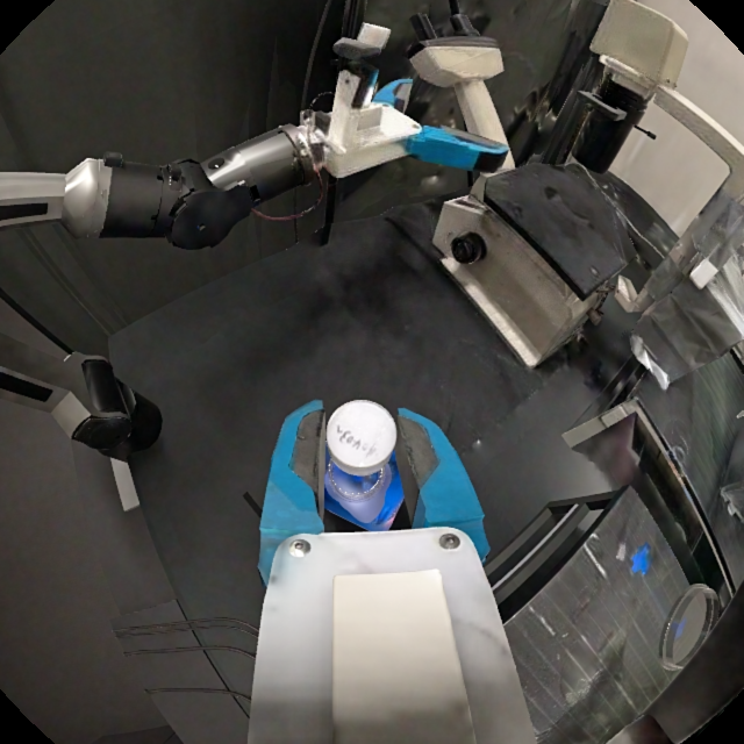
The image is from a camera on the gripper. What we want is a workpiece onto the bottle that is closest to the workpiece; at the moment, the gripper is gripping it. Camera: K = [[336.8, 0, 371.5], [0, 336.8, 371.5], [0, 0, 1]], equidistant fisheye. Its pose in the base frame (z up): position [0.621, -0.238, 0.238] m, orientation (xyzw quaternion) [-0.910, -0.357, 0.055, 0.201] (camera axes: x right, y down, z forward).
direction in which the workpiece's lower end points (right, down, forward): [-0.04, 0.42, 0.90]
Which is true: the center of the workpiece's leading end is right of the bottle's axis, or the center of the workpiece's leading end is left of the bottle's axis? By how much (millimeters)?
right, 3 mm
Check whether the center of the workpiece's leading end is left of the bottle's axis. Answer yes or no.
no
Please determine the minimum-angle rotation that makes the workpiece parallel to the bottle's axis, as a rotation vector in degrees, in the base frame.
[1, 1, 0]
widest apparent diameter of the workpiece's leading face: 67 px
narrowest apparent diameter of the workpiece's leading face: 64 px
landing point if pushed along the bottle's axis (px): (360, 444)
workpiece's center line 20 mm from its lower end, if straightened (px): (361, 435)
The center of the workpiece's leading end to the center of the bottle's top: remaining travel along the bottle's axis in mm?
Can't tell exactly when looking along the axis: roughly 0 to 20 mm. A side view would help.
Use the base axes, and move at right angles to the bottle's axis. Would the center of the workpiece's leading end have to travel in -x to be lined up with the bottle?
no
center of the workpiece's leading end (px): (360, 442)
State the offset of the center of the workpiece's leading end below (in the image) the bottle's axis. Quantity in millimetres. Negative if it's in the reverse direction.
-15
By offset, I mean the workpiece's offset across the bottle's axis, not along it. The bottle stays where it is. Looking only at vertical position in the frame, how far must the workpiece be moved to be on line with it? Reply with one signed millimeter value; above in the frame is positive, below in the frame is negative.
-15 mm
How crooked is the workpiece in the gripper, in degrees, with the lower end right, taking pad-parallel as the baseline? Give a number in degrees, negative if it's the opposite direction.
0
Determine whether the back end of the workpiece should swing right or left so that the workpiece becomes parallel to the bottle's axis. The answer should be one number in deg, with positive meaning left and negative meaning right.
0
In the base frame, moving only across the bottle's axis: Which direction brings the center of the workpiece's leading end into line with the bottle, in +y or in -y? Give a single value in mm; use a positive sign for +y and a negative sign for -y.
-13
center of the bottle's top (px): (355, 468)
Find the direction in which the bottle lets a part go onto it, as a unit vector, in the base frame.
[0.00, 0.00, -1.00]
